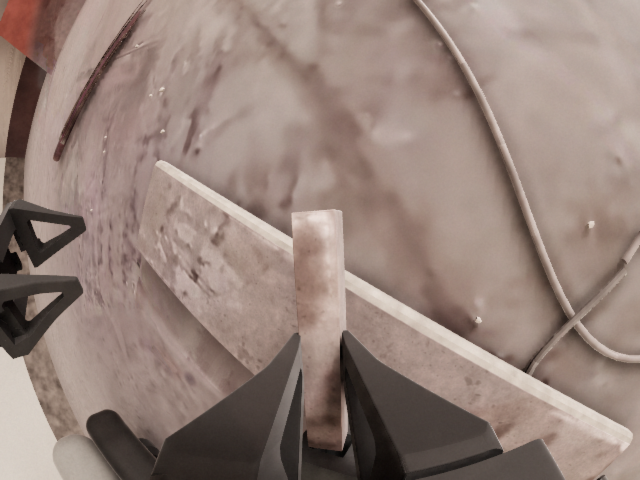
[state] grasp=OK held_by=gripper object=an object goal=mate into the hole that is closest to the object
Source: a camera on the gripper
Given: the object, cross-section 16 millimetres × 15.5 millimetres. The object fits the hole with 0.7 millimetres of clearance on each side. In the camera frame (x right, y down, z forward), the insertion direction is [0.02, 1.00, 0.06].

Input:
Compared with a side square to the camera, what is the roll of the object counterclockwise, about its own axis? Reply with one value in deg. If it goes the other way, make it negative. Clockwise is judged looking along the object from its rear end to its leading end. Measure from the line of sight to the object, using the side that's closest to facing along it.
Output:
-15

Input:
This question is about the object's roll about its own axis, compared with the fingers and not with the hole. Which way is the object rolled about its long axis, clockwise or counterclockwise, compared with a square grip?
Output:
Clockwise

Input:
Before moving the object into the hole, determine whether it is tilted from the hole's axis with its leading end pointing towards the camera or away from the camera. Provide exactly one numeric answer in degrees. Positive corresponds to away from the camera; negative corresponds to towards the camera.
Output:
0

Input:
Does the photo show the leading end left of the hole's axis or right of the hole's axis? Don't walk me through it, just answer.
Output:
Left

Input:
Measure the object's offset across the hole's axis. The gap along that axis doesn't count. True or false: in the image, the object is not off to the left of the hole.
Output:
False

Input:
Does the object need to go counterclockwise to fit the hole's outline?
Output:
No

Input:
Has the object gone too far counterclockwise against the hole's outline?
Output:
Yes

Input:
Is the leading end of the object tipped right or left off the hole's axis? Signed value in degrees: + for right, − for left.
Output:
+1

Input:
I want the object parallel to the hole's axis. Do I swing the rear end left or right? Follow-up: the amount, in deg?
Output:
1 degree right

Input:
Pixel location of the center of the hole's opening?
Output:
(333, 442)

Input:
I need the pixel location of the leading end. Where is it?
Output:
(328, 439)

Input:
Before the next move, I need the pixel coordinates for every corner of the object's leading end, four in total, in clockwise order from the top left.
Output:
(316, 427), (347, 431), (342, 451), (308, 447)

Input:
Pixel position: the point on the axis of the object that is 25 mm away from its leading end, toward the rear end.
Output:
(326, 400)

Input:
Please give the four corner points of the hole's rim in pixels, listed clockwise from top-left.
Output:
(324, 427), (356, 436), (343, 457), (308, 447)

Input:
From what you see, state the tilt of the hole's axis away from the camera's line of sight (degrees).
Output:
45

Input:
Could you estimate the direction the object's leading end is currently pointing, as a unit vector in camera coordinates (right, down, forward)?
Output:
[0.05, 1.00, 0.06]

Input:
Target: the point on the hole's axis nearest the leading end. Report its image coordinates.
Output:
(333, 439)

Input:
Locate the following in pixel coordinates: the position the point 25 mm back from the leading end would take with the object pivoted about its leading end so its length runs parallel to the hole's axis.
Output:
(328, 400)

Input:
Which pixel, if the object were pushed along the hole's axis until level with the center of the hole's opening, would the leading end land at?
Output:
(328, 441)
